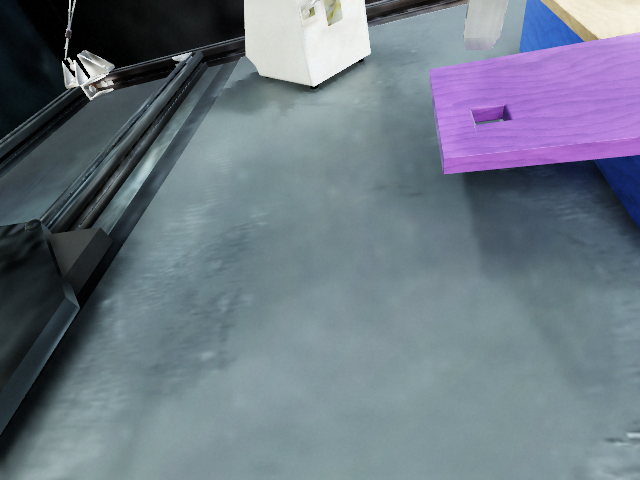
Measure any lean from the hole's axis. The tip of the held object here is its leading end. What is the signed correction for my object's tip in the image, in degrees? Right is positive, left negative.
7°

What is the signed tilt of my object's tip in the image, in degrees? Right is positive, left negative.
-7°

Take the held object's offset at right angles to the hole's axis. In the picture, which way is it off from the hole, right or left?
left

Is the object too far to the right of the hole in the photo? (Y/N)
N

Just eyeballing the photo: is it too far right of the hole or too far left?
It's too far left.

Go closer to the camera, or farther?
Farther.

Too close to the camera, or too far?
Too close.
